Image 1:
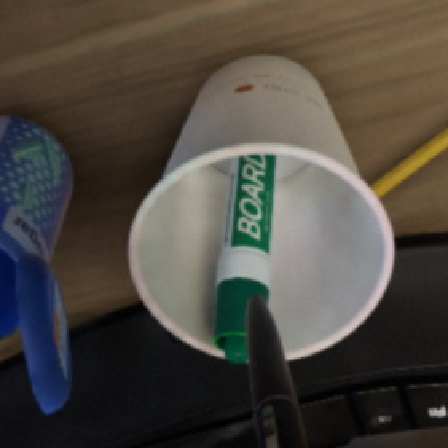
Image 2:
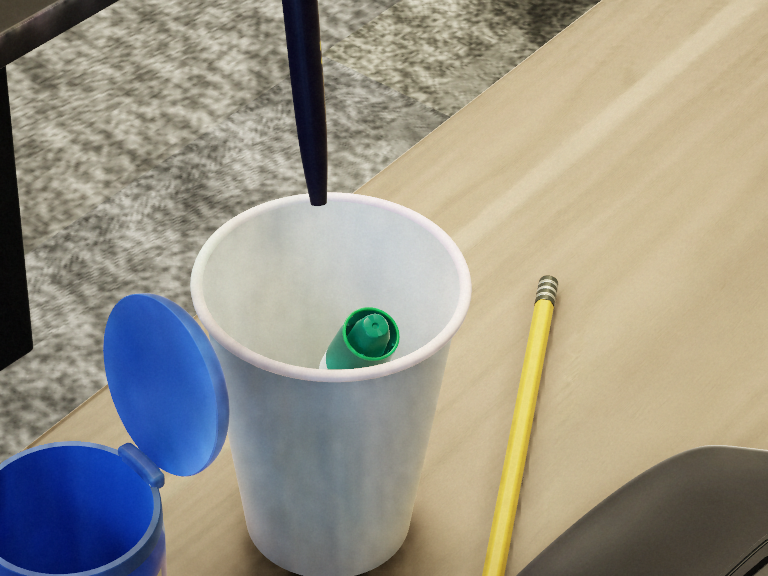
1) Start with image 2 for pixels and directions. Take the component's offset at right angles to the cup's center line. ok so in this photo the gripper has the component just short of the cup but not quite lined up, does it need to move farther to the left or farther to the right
farther to the right

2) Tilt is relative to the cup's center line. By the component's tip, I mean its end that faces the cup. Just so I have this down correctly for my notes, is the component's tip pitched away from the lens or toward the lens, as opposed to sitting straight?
Toward

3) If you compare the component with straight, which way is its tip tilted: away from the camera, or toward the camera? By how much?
Toward the camera, 15.5 degrees

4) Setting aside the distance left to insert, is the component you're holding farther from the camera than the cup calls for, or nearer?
Farther

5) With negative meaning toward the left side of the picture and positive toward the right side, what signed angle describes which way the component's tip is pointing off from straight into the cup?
+6.1°

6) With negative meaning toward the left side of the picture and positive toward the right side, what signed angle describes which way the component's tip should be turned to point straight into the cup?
-6.1°
